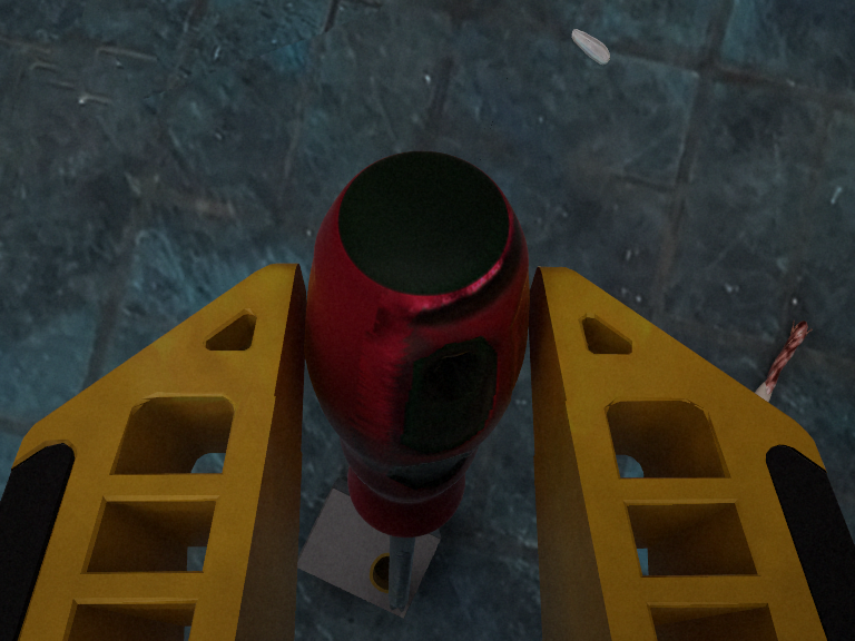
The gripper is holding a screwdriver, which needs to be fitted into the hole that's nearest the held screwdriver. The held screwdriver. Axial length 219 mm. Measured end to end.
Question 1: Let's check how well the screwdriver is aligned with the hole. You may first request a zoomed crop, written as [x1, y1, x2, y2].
[320, 510, 450, 640]
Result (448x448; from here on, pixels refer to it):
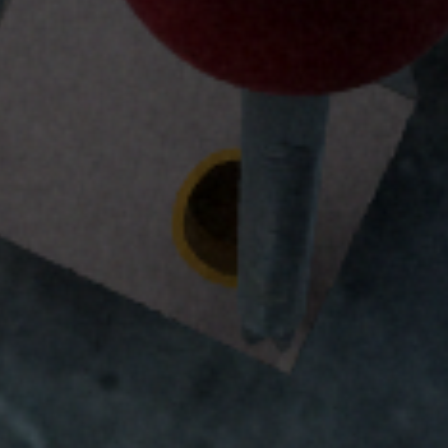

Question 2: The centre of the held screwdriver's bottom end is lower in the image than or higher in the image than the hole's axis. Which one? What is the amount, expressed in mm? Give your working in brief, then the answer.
Leading end at [269, 332], hole at [241, 219]
Gap along the axis ≈ 1.7 mm
Pushed straight in, it lands at [269, 328]
Its miss has a component of 109.6 px down in the image
Scale that way ≈ 11.35 px/mm
Offset = 109.6 / 11.35 = 9.7 mm
Answer: 9.7 mm lower

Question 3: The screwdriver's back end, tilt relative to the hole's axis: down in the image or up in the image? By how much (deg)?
23° up

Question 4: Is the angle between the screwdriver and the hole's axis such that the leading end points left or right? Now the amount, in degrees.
1° left
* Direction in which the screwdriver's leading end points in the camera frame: [-0.04, 0.45, 0.89]
